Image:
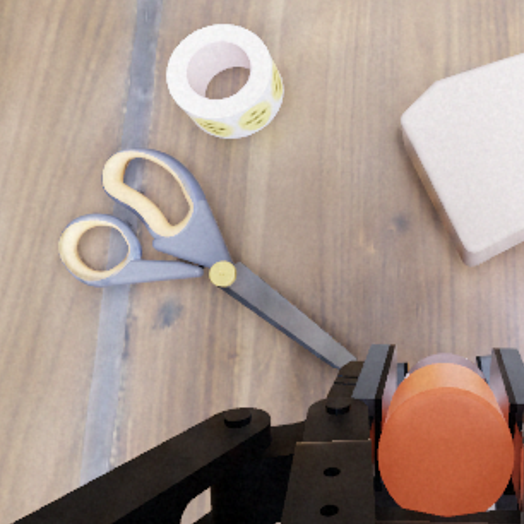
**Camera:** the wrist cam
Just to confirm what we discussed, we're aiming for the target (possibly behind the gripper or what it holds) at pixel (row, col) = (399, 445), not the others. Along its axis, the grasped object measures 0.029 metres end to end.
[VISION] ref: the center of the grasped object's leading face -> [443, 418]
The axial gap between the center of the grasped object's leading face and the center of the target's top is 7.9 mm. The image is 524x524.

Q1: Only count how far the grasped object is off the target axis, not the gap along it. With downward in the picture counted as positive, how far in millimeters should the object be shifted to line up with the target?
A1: -4 mm
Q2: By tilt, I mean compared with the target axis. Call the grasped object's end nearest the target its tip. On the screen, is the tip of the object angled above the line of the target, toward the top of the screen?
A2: Yes
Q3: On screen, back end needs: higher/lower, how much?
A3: Higher, 12°
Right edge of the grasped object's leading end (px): [499, 418]
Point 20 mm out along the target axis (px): [444, 400]
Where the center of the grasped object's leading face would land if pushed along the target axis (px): [443, 417]
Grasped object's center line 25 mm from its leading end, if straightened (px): [443, 423]
